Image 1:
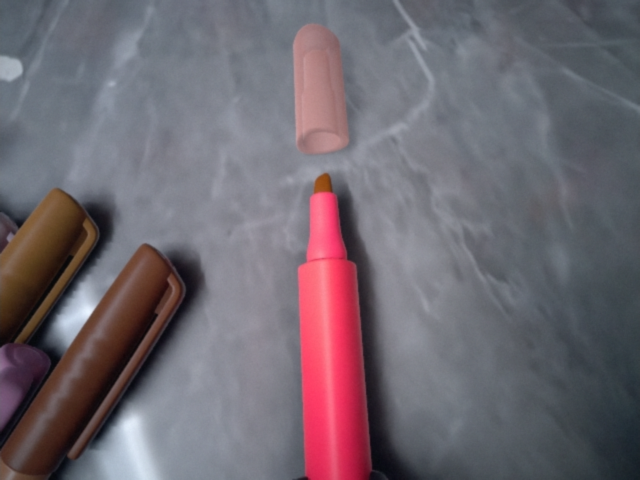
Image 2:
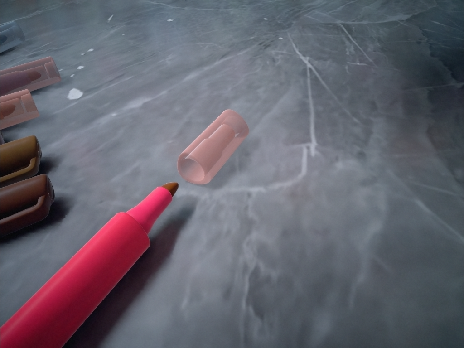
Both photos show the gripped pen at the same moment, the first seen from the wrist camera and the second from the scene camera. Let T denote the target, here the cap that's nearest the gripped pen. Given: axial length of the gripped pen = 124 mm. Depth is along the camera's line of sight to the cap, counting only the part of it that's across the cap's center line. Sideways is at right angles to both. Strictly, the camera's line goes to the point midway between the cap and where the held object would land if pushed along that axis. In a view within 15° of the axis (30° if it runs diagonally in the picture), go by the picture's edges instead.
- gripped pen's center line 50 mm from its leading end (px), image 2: (81, 284)
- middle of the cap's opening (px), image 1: (321, 142)
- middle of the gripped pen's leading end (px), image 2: (176, 182)
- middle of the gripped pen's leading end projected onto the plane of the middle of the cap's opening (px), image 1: (321, 138)
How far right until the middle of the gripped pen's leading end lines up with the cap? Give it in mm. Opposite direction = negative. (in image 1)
-0.1
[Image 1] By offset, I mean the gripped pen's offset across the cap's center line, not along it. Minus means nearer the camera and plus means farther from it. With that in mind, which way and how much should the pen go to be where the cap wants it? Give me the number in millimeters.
+2.1 mm
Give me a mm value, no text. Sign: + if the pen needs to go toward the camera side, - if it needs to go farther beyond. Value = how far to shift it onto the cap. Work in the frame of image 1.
-2.1
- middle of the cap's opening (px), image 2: (192, 170)
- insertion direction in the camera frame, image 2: [0.47, -0.59, 0.66]
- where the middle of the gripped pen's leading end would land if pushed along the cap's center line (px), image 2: (191, 166)
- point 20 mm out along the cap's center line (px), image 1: (325, 206)
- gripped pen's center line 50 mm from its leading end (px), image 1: (334, 358)
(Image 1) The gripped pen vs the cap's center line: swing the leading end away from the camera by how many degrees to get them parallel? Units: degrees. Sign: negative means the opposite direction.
-1
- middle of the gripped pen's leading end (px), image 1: (323, 172)
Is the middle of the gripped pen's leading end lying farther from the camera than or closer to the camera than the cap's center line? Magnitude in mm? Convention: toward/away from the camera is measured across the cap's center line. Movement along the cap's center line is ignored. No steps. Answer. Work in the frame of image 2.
closer, 1.7 mm
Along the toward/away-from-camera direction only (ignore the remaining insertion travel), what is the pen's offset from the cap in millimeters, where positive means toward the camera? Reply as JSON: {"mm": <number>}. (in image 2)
{"mm": 1.7}
